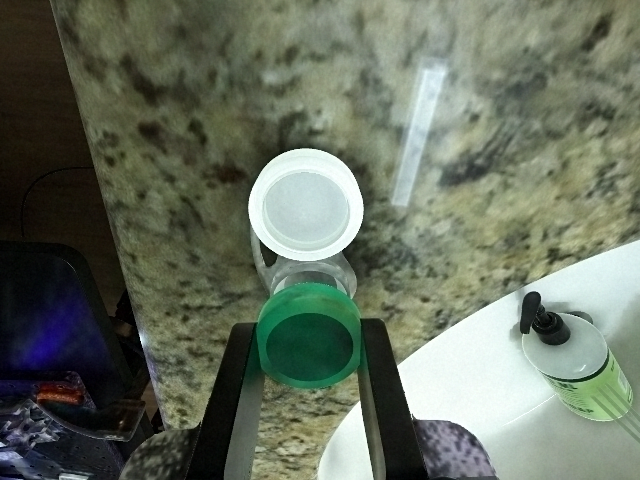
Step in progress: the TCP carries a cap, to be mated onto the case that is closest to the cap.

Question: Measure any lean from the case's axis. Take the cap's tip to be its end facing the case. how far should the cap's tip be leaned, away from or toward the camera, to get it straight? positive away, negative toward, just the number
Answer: -8°

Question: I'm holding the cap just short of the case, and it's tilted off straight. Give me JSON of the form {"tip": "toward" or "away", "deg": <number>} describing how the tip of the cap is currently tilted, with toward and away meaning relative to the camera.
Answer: {"tip": "away", "deg": 8}

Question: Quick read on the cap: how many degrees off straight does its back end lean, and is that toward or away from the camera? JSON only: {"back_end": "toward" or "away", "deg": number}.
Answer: {"back_end": "toward", "deg": 8}
